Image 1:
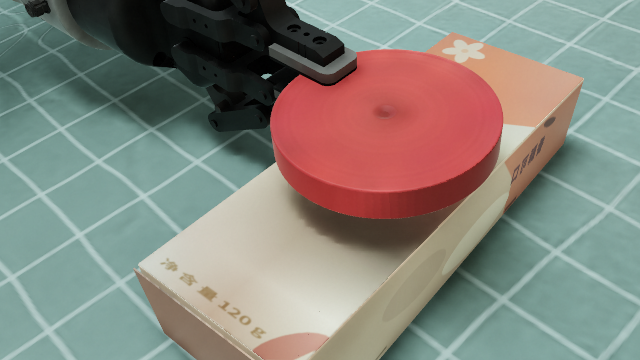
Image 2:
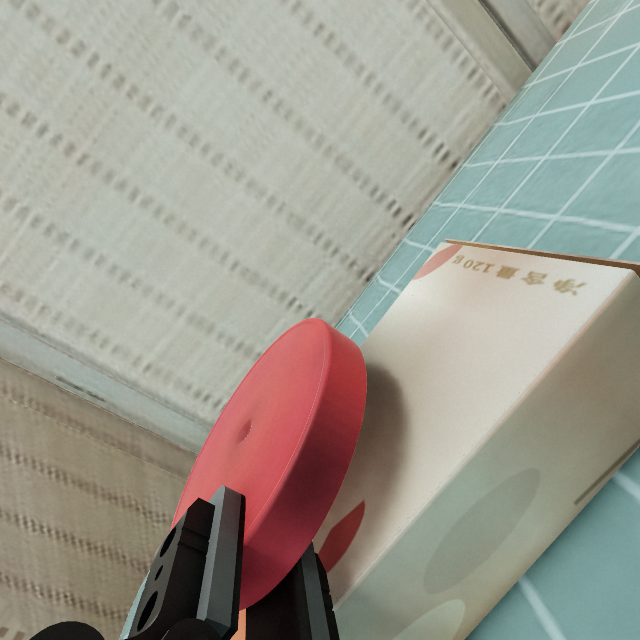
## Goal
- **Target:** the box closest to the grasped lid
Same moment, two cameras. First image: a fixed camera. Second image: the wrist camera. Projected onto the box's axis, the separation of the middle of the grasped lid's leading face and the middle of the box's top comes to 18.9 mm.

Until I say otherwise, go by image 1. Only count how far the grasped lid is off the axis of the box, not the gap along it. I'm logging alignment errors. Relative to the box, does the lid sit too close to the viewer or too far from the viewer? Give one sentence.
It sits too close to the viewer.
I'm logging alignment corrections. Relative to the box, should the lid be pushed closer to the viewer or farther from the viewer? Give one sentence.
It should be pushed farther from the viewer.
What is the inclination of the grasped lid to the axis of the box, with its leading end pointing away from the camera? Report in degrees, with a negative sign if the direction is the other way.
0
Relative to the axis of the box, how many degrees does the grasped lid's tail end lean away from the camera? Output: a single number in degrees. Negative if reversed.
0
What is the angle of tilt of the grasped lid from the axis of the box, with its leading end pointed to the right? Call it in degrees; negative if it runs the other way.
-1
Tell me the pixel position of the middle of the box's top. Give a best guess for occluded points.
(387, 163)
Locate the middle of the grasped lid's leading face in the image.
(385, 139)
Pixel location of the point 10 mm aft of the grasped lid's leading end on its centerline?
(384, 120)
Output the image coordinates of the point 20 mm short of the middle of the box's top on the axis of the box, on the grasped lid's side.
(386, 129)
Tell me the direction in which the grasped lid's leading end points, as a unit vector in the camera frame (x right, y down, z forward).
[0.07, 0.73, 0.68]
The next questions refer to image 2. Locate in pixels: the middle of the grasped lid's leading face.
(278, 449)
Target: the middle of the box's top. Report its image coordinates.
(312, 485)
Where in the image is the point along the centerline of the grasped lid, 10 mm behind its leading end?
(255, 437)
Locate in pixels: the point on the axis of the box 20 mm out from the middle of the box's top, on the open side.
(269, 462)
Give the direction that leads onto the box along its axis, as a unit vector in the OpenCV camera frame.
[0.77, 0.54, 0.33]
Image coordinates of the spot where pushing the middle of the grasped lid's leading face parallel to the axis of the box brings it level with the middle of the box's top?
(318, 471)
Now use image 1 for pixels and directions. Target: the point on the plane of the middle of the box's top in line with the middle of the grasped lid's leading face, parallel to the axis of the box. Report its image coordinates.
(386, 171)
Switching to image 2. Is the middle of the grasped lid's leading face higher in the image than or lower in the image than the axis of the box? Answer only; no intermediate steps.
higher
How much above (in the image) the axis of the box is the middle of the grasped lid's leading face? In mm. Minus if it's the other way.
5.4
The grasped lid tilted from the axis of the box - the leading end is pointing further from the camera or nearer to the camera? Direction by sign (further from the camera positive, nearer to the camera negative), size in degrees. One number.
-1
